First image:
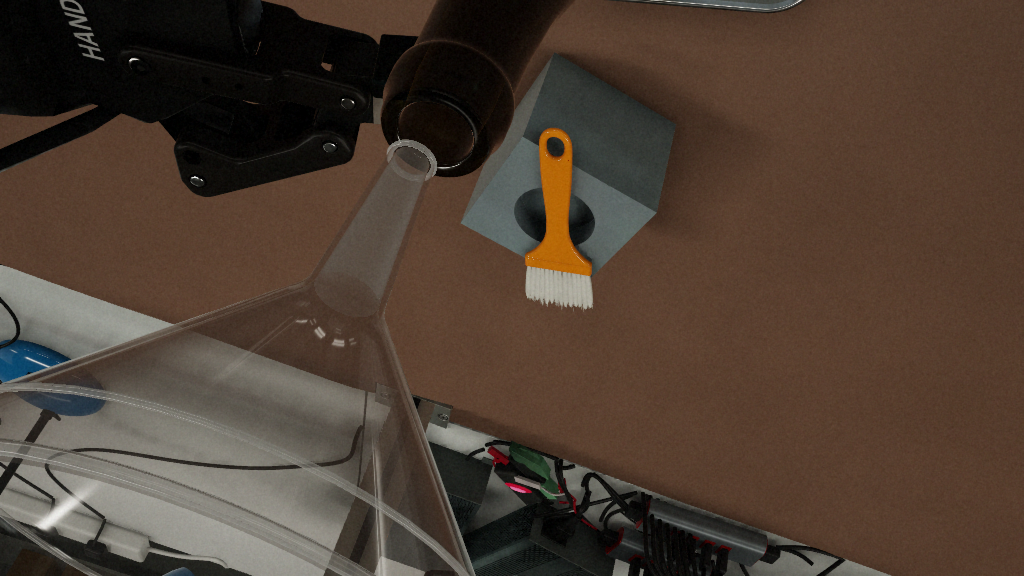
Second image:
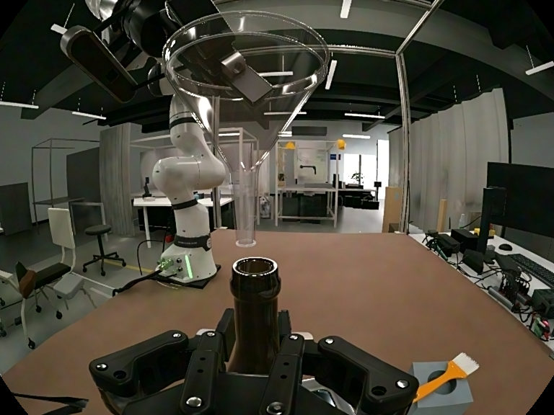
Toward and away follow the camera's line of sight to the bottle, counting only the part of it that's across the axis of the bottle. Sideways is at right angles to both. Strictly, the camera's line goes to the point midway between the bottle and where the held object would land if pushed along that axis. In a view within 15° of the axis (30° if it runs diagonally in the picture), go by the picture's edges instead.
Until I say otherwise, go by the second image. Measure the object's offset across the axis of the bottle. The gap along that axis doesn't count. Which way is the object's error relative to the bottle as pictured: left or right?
Left
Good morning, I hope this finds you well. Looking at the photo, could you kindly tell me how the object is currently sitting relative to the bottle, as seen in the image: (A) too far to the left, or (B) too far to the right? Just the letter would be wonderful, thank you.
A
